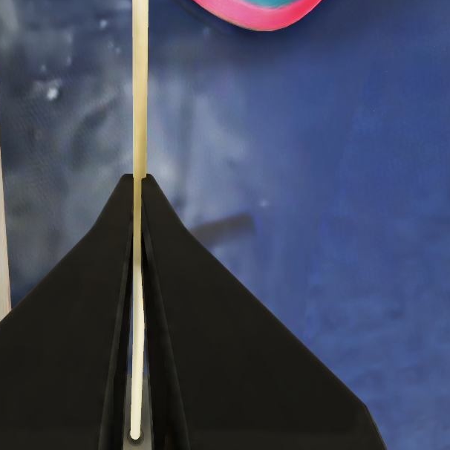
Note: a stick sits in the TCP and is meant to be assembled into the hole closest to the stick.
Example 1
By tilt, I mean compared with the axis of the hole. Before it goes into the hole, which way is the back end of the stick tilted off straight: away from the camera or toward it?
The back end is tilted 2° away from the camera.
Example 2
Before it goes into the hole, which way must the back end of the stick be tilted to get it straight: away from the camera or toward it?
The back end must be tilted 2° toward the camera.
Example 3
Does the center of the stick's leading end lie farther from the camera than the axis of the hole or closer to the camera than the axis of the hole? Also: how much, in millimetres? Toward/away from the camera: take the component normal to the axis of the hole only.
0 mm
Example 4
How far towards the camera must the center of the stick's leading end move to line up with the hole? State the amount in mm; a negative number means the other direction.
0
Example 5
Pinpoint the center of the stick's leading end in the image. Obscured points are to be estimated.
(135, 433)
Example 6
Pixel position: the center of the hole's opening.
(135, 436)
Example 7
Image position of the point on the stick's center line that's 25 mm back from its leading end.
(135, 391)
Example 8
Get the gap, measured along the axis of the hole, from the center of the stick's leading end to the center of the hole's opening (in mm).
3
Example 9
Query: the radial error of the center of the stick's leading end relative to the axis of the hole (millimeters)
0
